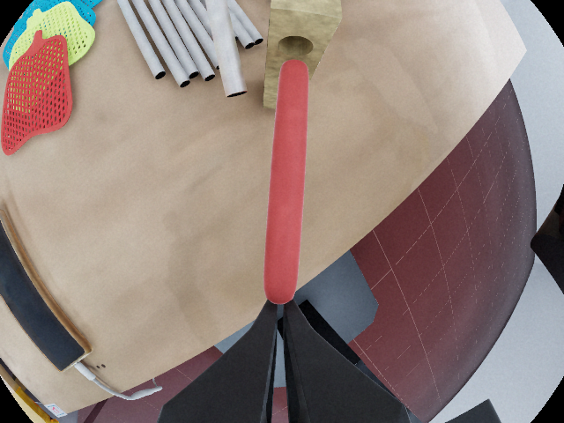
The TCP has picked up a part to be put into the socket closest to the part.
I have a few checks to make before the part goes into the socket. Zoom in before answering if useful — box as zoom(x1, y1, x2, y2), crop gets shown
zoom(180, 0, 380, 200)
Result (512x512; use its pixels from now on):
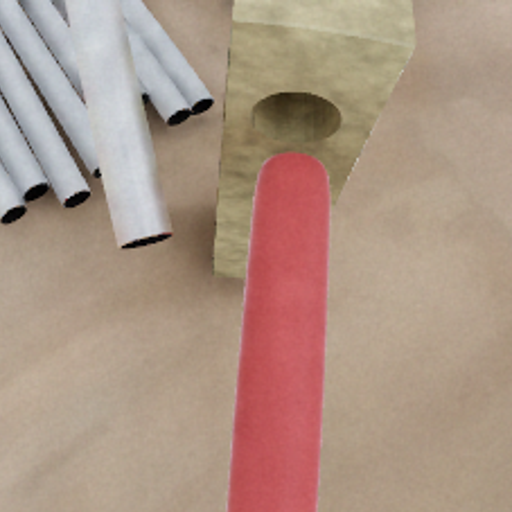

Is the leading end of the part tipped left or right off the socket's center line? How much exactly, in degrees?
right, 0.8°

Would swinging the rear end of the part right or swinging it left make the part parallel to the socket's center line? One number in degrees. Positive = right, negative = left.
0.8

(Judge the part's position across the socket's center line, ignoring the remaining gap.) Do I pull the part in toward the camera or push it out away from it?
Pull it in toward the camera, 5.5 mm.

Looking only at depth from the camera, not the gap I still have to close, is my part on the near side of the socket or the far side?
It's on the far side.

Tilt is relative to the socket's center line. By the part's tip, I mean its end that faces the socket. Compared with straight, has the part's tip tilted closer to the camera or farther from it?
Farther from the camera.

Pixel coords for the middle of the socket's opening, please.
[295, 118]

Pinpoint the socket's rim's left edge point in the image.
[249, 117]

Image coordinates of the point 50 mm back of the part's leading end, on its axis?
[276, 442]

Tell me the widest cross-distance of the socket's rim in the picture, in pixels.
92 px

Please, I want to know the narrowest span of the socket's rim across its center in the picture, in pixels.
51 px

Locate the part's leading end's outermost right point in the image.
[328, 171]

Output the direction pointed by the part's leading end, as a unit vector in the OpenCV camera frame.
[0.07, -1.00, -0.01]

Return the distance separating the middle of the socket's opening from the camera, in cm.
10.8 cm

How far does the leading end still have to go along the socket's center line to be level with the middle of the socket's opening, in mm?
7.7 mm

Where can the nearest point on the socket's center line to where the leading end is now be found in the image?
[294, 152]

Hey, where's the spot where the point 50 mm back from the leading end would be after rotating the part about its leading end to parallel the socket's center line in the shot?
[281, 445]

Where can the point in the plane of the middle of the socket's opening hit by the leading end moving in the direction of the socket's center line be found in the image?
[295, 136]
